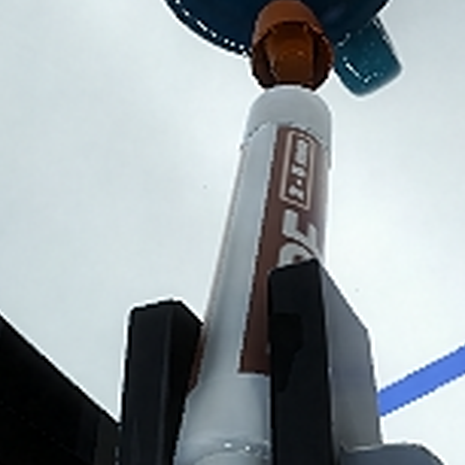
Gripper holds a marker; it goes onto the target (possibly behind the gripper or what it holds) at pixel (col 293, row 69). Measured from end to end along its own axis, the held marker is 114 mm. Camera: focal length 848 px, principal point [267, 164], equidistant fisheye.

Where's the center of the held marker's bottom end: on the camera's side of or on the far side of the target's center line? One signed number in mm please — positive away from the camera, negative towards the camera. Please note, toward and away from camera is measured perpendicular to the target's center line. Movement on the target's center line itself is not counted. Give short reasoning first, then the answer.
Leading end at [290, 122], target at [293, 69]
Gap along the axis ≈ 10.7 mm
Pushed straight on, it lands at [287, 101]
Its miss has a component of 30.1 px away from the camera
Scale that way ≈ 4.19 px/mm
Offset = 30.1 / 4.19 = 7.2 mm
So: 7.2

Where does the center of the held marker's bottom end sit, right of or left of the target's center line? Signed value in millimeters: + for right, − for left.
-2.4

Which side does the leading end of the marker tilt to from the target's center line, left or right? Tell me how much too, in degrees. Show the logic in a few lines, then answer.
Leading end at [290, 122]
50 mm back along its center line: [269, 272]
If it were straight, that would be at [309, 261]
The difference has a component of 41.5 px left
At about 6.31 px/mm, that's 41.5 / 6.31 = 6.6 mm
Its tail end leans asin(6.6 / 50) = 8° that way, so its leading end points right
So: right, 8 degrees

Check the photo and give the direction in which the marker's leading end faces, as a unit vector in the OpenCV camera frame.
[0.09, -0.52, 0.85]

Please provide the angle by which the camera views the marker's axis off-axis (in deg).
29 degrees

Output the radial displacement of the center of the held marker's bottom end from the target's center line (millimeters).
7.6 mm
